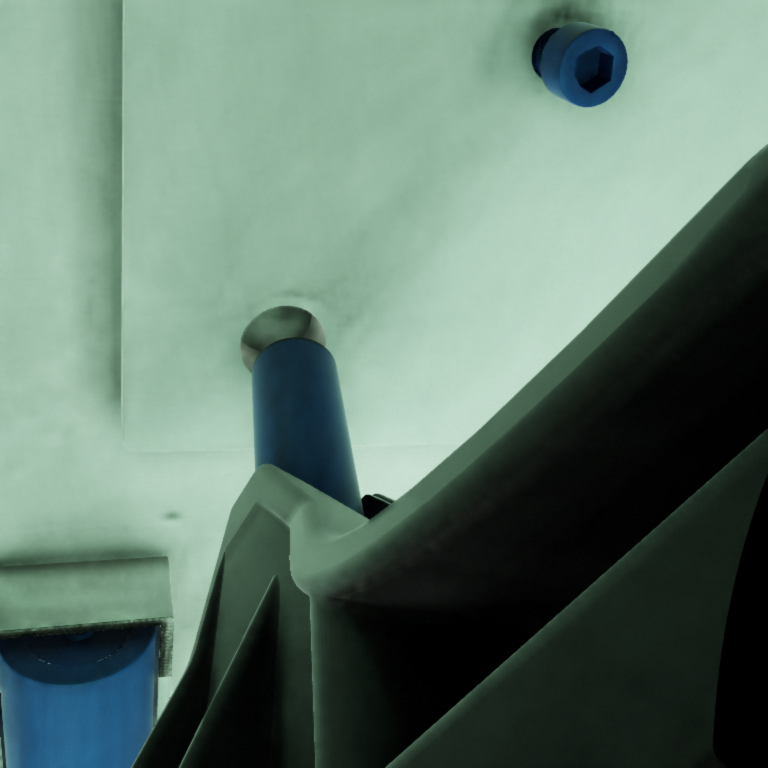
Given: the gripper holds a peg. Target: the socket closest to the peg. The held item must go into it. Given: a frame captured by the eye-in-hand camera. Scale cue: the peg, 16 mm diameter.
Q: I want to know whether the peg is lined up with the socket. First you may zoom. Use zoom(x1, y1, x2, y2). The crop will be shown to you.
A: zoom(150, 250, 460, 560)
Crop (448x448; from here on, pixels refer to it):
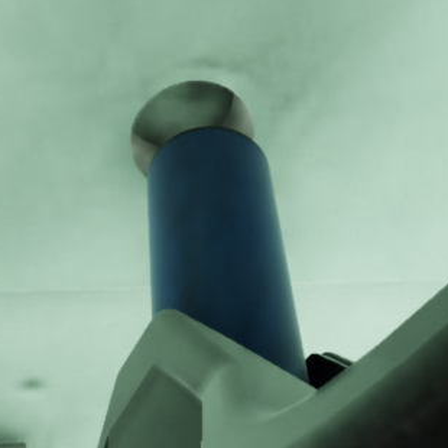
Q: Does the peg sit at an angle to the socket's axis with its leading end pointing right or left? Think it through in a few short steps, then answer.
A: Leading end at x=208, y=176
30 mm back along its center line: x=225, y=325
If it were straight, that would be at x=258, y=306
The difference has a component of 38.3 px left
At about 9.14 px/mm, that's 38.3 / 9.14 = 4.2 mm
Its tail end leans asin(4.2 / 30) = 8° that way, so its leading end points right
So: Right
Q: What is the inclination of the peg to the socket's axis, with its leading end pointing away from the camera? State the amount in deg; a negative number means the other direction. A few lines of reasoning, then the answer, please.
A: If it were straight, the peg would be seen about 30° from end-on
It's seen about 33° from end-on
Its tail end leans 33 - 30 = 3° farther from the camera, so its leading end points closer to the camera
So: -3
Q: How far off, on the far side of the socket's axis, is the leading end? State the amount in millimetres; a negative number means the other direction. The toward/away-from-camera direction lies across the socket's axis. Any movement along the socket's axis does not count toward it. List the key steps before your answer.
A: Leading end at x=208, y=176, socket at x=193, y=138
Gap along the axis ≈ 9.9 mm
Pushed straight in, it lands at x=195, y=142
Its miss has a component of 4.9 px farther from the camera
Scale that way ≈ 6.46 px/mm
Offset = 4.9 / 6.46 = 0.8 mm
So: 0.8
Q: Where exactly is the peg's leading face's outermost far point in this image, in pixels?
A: x=227, y=224
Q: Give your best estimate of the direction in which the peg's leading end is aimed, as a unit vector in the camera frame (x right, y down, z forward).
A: [-0.14, -0.56, 0.82]
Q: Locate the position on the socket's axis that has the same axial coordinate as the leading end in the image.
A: x=206, y=172
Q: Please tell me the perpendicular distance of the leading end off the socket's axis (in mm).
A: 0.8 mm
